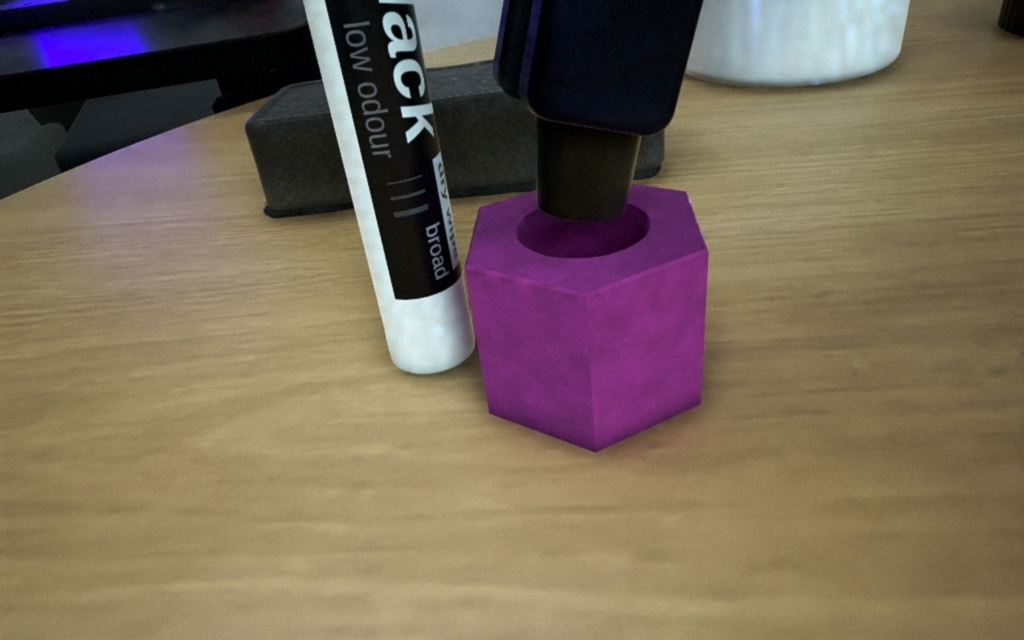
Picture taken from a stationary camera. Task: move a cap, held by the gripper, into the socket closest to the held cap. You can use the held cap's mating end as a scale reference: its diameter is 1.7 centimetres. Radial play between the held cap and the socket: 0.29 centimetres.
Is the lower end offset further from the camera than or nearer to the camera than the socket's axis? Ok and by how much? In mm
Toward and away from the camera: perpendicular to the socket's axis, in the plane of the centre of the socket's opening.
further, 0.4 mm
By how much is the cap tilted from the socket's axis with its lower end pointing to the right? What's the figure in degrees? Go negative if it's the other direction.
-9
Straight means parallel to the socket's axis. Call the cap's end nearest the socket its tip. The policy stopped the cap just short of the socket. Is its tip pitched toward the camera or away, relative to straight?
Its tip is pitched toward the camera.
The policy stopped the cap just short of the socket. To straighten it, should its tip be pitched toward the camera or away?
Its tip should be pitched away from the camera.
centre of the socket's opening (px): [582, 225]
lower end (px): [580, 207]
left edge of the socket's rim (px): [515, 230]
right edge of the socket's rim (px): [650, 220]
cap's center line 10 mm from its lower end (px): [586, 148]
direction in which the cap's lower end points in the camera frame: [-0.05, 0.88, 0.47]
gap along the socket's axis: 3.2 mm
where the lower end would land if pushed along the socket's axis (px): [581, 224]
